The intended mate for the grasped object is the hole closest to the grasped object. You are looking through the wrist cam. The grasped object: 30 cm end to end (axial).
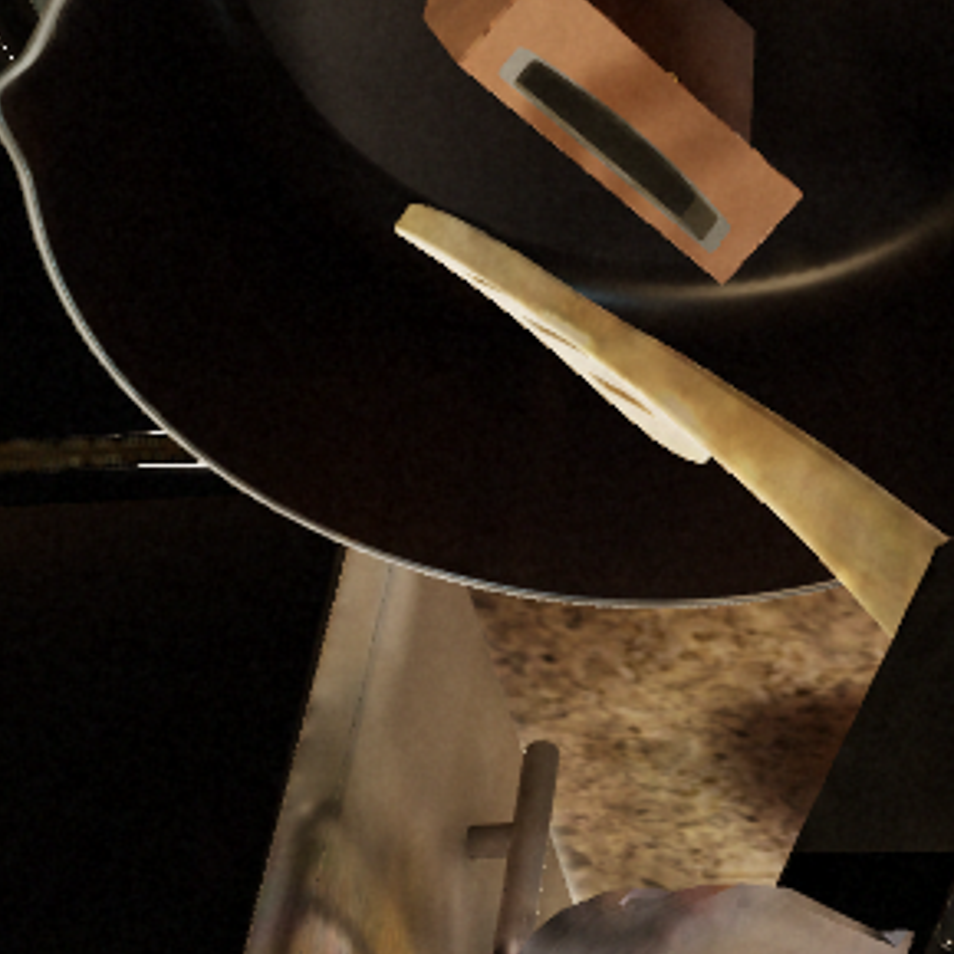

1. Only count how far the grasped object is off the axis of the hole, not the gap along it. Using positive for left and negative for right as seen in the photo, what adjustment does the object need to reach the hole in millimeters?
-21.5 mm
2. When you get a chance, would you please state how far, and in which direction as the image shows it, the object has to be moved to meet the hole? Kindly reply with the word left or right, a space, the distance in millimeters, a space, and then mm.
right 21.5 mm
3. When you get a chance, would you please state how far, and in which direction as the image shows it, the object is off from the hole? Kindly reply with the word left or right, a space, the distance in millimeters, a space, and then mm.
left 21.5 mm
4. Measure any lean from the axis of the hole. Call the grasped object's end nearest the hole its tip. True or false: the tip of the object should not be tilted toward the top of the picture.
False
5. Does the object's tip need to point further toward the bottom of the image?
No
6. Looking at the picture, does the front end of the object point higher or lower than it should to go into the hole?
lower
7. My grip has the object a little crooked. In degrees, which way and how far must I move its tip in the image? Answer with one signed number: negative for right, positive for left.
2.9°
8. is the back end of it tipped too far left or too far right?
left
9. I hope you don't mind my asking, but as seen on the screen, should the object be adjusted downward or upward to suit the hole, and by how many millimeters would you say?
Upward, 25.0 mm
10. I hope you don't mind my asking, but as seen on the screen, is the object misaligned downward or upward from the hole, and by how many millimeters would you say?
Downward, 25.0 mm
